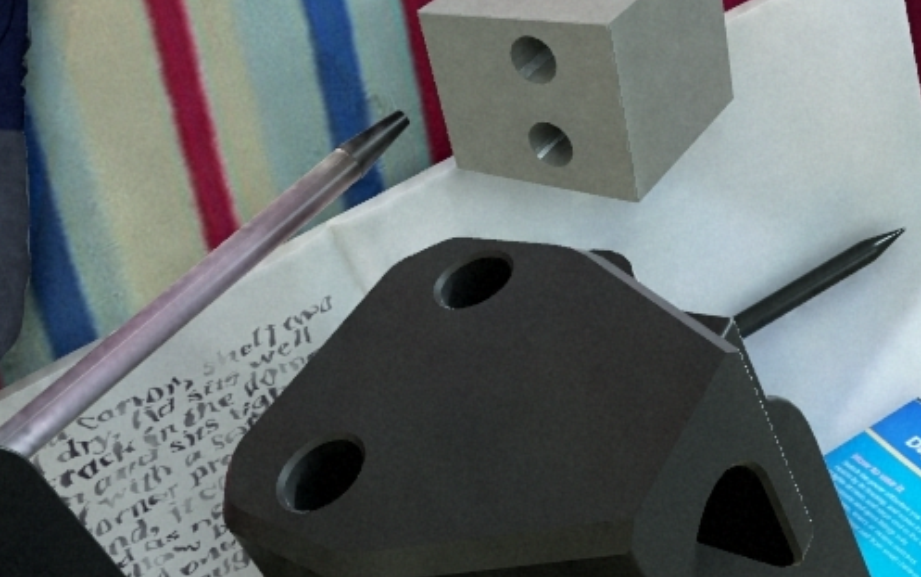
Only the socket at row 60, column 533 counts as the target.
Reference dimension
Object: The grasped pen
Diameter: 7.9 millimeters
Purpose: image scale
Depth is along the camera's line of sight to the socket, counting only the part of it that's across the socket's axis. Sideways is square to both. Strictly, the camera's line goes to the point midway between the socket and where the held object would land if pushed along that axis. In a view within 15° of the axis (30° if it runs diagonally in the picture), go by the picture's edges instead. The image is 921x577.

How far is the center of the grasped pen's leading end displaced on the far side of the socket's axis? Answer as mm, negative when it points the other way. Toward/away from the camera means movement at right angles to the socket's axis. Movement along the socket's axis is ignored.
12.1
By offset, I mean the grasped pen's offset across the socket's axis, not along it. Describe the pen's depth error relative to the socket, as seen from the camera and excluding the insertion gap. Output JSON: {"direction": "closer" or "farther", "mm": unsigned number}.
{"direction": "farther", "mm": 12.1}
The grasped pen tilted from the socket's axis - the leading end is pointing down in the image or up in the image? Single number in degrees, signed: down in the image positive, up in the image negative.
-2
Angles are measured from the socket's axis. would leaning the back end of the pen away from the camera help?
no
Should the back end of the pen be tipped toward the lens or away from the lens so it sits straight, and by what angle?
Toward the lens, 11°
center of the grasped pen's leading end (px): (405, 115)
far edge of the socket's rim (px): (517, 72)
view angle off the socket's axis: 44°
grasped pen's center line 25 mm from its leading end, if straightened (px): (326, 176)
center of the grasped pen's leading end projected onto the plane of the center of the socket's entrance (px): (479, 57)
